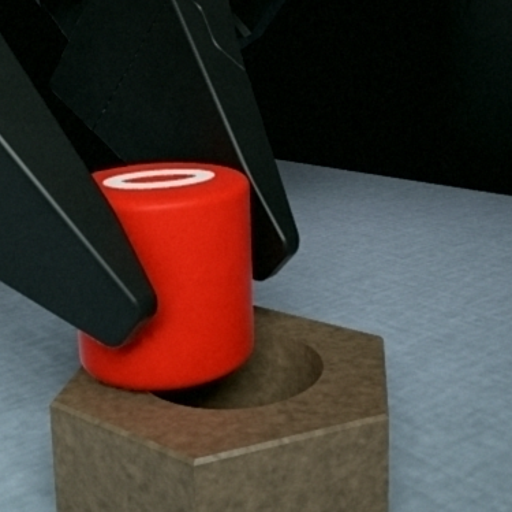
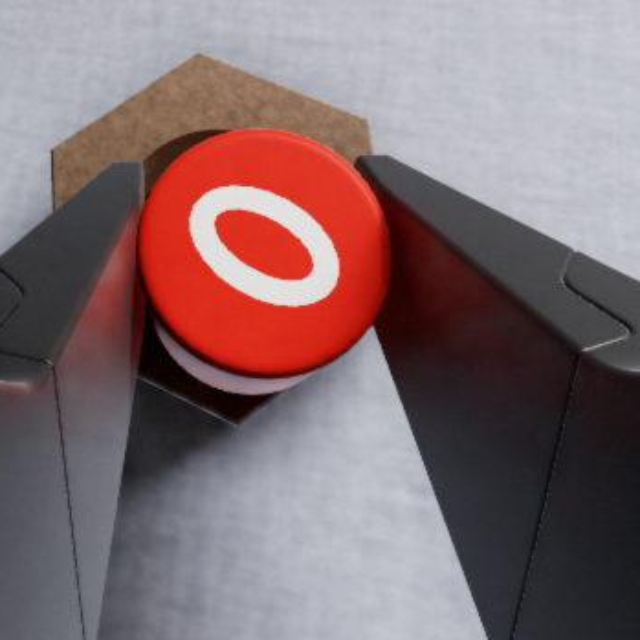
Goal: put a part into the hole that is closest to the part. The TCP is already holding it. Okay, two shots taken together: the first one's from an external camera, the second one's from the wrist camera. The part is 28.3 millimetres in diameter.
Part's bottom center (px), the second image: (247, 291)
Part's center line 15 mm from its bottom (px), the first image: (164, 265)
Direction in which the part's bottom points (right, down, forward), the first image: [0.02, 0.98, 0.20]
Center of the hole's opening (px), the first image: (231, 365)

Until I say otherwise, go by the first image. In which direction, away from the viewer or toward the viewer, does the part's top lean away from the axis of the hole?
Toward

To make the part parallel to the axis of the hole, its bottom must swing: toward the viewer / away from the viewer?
Toward

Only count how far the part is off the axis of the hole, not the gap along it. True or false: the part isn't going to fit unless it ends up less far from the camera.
True

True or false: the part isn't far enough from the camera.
False
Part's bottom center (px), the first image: (168, 352)
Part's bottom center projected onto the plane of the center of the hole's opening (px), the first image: (168, 357)
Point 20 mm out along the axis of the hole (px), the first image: (227, 244)
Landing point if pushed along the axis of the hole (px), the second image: (247, 292)

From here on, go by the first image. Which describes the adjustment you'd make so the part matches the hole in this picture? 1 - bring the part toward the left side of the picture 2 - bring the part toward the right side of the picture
2

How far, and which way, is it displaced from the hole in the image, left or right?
10.1 mm left
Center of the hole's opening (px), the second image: (216, 222)
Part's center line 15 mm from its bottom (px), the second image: (254, 270)
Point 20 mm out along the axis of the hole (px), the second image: (216, 185)
